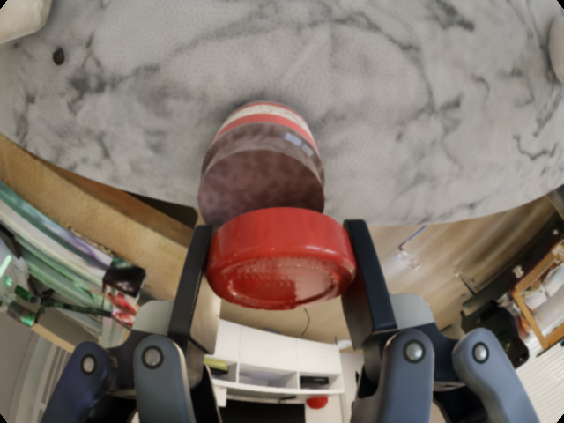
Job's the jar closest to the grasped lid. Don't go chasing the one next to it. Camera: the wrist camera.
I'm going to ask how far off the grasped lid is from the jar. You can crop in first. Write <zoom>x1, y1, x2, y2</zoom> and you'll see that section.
<zoom>160, 80, 450, 370</zoom>
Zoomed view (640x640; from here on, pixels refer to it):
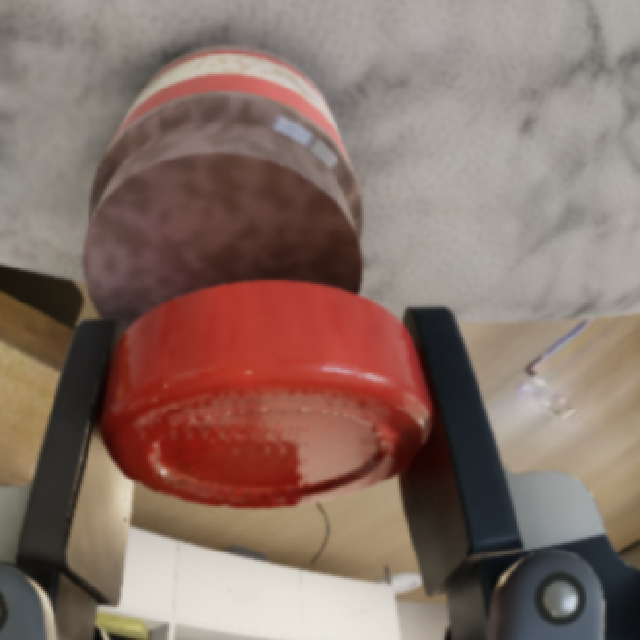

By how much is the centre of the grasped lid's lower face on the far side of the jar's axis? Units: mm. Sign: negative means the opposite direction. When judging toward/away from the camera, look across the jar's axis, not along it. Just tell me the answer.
11.6

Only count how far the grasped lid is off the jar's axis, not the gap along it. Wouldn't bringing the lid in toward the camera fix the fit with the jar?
Yes

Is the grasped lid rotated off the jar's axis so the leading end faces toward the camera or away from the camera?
toward

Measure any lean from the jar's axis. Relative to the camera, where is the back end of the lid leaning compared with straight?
Away from the camera

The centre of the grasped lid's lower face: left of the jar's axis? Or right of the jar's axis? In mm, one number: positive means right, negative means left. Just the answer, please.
6.4

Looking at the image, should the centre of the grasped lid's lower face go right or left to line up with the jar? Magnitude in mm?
6.4 mm left

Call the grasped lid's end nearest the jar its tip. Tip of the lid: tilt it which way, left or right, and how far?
1.8° to the right

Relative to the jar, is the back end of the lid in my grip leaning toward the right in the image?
Yes
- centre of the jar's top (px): (221, 283)
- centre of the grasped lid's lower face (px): (264, 380)
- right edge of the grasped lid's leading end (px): (410, 376)
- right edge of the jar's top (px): (362, 286)
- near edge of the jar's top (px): (220, 150)
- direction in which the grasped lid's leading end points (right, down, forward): [-0.04, -0.76, 0.65]
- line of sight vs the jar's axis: 38.6 degrees
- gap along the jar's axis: 7.7 mm
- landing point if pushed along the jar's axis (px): (263, 342)
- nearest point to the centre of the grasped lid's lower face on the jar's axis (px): (218, 320)
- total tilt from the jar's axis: 10.5 degrees
